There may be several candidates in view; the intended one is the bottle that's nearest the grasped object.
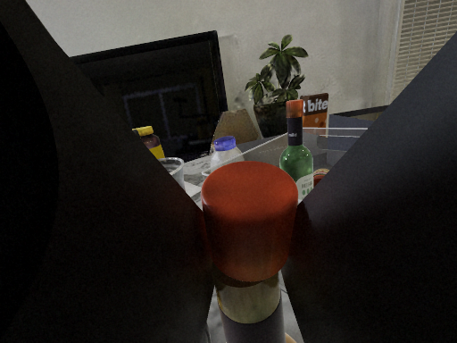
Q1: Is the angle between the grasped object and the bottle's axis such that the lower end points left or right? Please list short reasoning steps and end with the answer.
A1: Lower end at (248, 242)
20 mm back along its center line: (248, 190)
If it were straight, that would be at (239, 181)
The difference has a component of 7.6 px right
At about 3.95 px/mm, that's 7.6 / 3.95 = 1.9 mm
Its upper end leans asin(1.9 / 20) = 5° that way, so its lower end points left
Final answer: Left
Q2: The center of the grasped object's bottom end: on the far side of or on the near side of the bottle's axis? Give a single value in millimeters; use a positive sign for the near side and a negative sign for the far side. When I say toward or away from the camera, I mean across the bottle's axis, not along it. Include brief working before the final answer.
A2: Lower end at (248, 242), bottle at (243, 257)
Gap along the axis ≈ 5.0 mm
Pushed straight on, it lands at (250, 255)
Its miss has a component of 1.0 px to the far side
Scale that way ≈ 2.47 px/mm
Offset = 1.0 / 2.47 = 0.4 mm
Final answer: -0.4
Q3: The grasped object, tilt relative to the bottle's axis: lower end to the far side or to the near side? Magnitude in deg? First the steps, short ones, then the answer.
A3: If it were straight, the grasped object would be seen about 49° from end-on
It's seen about 37° from end-on
Its upper end leans 49 - 37 = 12° to the near side, so its lower end points to the far side
Final answer: Far side, 12°
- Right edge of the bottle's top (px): (276, 252)
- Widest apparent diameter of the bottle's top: 68 px
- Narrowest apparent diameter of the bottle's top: 51 px
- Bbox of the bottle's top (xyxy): [210, 235, 277, 287]
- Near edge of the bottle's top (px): (247, 287)
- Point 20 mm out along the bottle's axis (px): (233, 200)
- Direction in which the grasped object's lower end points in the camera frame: [0.05, 0.83, 0.56]
